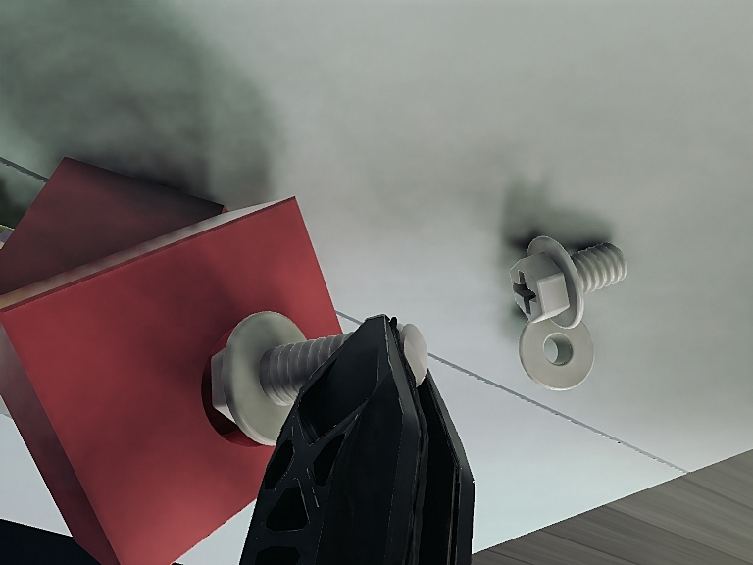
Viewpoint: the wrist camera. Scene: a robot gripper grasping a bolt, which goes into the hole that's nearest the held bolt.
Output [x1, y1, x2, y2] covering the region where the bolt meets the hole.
[60, 135, 490, 565]
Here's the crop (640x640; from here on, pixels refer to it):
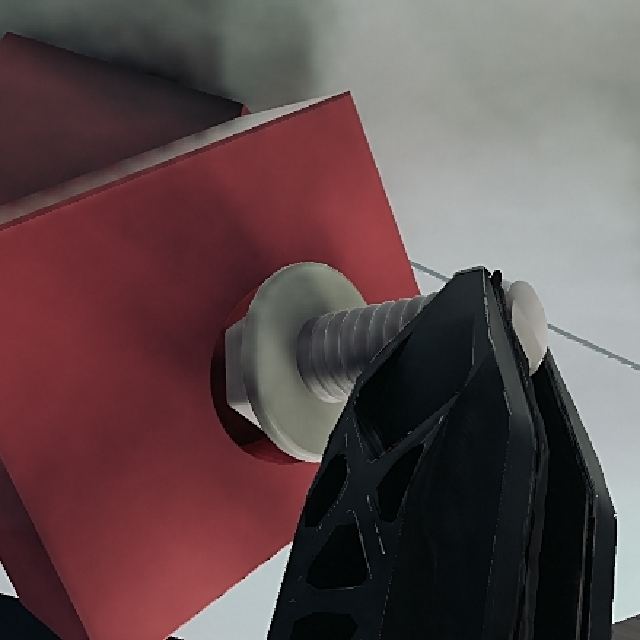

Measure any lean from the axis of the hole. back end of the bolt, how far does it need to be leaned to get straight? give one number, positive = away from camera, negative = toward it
-14°

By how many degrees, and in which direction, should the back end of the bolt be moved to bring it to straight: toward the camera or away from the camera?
14°, toward the camera

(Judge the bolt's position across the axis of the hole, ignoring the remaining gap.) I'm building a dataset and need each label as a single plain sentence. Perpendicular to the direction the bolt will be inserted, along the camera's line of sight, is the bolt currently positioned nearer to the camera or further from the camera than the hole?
It is positioned nearer to the camera.

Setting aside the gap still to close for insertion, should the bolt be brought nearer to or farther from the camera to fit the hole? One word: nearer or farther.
farther

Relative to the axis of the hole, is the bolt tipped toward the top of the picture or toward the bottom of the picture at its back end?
up

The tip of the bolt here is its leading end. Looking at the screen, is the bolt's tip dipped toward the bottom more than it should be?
Yes

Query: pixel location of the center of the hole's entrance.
[297, 368]

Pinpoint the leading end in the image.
[266, 368]

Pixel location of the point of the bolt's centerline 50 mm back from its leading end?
[507, 328]

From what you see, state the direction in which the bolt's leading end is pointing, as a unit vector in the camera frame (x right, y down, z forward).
[-0.85, 0.20, 0.49]

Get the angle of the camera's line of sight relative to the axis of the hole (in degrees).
33°

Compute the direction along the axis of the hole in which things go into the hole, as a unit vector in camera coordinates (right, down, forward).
[-0.68, 0.04, 0.73]

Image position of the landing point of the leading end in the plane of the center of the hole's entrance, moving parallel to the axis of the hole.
[250, 365]

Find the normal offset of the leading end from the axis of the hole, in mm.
10.0 mm
